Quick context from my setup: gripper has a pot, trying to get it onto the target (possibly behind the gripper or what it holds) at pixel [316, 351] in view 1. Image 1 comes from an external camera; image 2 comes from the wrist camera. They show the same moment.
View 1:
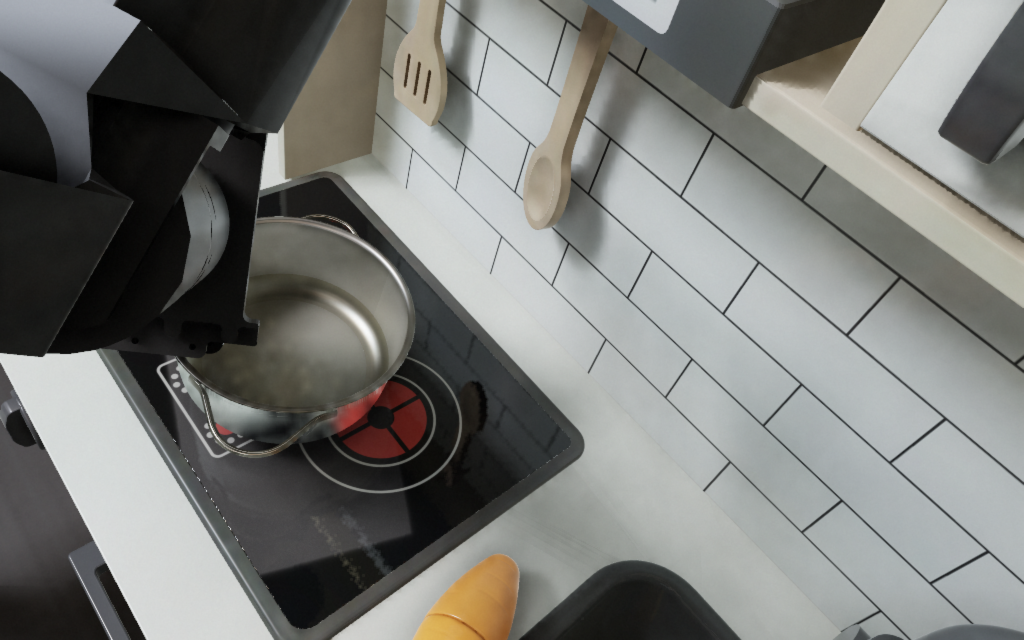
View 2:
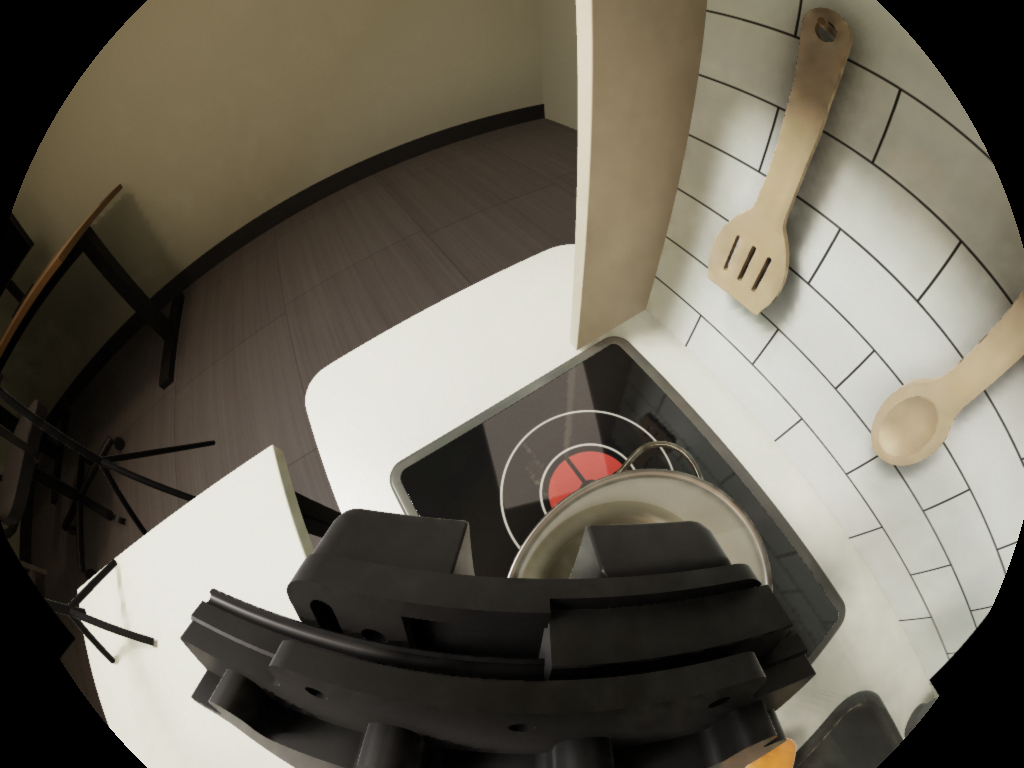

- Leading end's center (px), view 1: (287, 362)
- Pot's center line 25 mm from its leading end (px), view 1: (290, 336)
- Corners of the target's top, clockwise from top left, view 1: (59, 260), (327, 175), (575, 442), (298, 639)
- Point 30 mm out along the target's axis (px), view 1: (317, 318)
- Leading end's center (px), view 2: (618, 601)
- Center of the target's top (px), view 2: (640, 571)
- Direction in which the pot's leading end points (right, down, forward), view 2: [0.00, 0.47, 0.88]
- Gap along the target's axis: 0.010 m
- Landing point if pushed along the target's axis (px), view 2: (615, 600)
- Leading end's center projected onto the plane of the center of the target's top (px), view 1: (287, 372)

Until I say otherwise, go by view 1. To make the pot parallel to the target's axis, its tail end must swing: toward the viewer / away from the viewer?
Away

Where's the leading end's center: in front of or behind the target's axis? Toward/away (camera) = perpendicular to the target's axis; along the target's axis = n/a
In front

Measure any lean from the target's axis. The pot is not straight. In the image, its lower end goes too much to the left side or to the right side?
left

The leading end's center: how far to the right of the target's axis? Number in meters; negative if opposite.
-0.016

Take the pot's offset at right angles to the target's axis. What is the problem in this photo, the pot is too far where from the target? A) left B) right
A
